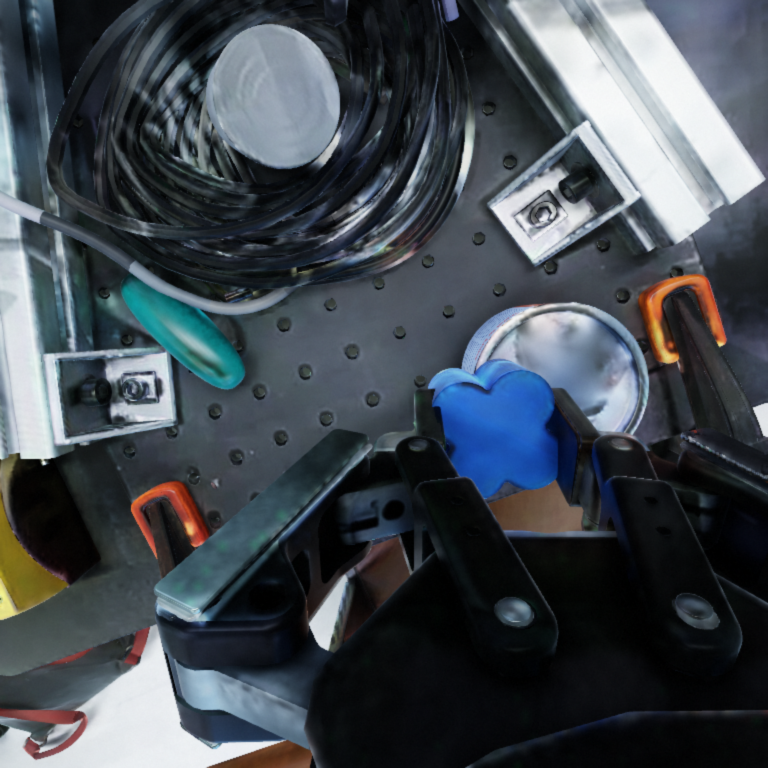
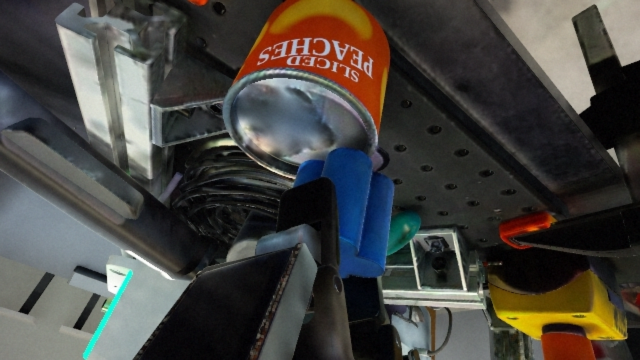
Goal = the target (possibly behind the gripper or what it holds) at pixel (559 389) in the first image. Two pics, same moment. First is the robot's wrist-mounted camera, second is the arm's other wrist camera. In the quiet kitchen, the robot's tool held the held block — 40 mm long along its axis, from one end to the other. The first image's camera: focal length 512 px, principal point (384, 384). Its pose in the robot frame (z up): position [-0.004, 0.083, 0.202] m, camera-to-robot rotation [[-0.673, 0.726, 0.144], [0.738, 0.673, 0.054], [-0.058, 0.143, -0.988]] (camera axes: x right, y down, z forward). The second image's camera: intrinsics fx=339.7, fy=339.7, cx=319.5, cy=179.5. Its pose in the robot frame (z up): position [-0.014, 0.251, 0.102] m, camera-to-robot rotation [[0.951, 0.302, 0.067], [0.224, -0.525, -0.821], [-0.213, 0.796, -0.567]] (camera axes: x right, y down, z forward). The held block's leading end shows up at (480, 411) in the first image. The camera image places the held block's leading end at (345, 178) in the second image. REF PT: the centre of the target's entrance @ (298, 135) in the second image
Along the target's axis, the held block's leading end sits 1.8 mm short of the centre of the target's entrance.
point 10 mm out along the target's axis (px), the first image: (567, 393)
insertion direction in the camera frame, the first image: [0.06, -0.14, 0.99]
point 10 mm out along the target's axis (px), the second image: (292, 154)
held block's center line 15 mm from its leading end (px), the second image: (339, 206)
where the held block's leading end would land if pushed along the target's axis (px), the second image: (346, 175)
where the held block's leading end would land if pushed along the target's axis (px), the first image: (479, 410)
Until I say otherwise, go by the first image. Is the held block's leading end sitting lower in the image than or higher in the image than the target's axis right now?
lower
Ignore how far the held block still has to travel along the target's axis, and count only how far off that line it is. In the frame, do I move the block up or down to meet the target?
up
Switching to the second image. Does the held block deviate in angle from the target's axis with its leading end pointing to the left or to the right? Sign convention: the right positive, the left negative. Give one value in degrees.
0
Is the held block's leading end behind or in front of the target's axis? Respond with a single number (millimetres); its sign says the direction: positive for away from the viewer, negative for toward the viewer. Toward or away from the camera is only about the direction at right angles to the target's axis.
+17.9
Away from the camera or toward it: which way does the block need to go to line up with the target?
toward
